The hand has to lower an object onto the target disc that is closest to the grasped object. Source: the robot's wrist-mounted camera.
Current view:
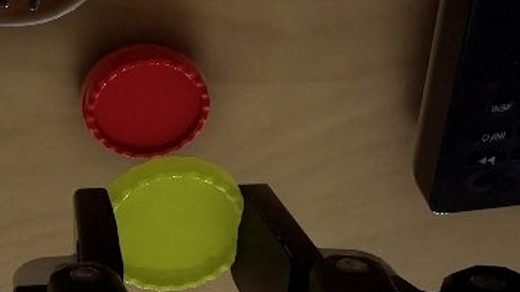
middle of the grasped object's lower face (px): [169, 217]
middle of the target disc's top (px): [148, 111]
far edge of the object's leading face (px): [179, 273]
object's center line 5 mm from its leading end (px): [172, 231]
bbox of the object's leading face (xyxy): [95, 154, 244, 274]
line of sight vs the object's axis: 37 degrees
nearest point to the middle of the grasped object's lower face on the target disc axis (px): [168, 230]
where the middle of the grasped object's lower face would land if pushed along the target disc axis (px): [148, 99]
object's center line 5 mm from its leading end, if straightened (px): [172, 234]
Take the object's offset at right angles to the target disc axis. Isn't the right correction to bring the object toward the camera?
No
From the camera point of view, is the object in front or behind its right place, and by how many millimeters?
In front, 3.7 mm
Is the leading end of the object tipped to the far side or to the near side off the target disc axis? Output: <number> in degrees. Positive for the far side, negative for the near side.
6
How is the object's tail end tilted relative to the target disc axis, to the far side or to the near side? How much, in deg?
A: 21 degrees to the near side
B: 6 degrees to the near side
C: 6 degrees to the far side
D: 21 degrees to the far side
B
